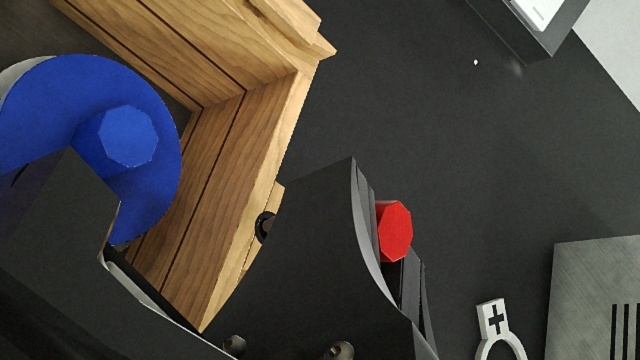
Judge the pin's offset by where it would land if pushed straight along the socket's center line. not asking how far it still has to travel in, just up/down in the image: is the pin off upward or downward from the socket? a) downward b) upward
b
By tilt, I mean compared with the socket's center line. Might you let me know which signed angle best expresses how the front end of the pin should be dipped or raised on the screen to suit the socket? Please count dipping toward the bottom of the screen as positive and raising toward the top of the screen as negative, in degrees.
+9°
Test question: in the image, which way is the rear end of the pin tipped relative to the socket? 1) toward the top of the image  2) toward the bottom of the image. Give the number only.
2
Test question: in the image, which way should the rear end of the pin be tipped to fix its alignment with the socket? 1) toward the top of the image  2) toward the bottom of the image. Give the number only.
1
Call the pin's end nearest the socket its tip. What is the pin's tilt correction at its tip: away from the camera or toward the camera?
The tip needs 2° away from the camera.
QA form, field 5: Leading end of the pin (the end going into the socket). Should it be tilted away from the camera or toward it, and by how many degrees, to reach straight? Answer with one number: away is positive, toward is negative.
2°
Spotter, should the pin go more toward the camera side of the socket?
No
